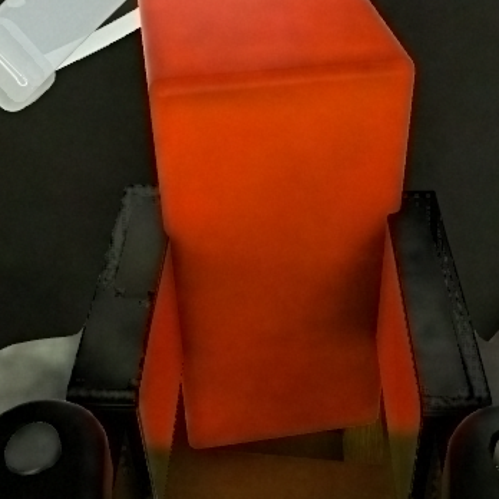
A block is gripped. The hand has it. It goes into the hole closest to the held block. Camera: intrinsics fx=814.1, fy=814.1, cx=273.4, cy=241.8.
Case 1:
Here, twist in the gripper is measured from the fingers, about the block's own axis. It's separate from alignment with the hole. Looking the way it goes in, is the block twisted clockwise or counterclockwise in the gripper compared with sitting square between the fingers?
It's twisted counterclockwise in the gripper.
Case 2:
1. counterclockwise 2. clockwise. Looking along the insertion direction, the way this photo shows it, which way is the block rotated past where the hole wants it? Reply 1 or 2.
1
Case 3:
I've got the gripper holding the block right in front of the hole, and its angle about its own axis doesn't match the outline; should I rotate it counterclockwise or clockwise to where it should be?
Rotate it 11° clockwise.
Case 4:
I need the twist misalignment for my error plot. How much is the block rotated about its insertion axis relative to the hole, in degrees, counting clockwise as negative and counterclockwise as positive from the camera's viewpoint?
11°
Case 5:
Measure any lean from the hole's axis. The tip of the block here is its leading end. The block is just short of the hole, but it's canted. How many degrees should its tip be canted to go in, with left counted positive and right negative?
+8°
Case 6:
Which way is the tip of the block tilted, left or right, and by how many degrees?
Right, 8 degrees
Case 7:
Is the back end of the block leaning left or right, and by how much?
Left, 8°
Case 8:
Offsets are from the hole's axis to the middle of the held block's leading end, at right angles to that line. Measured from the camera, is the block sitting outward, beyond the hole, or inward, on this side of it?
Inward
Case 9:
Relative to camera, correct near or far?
Far
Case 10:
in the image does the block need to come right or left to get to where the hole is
right
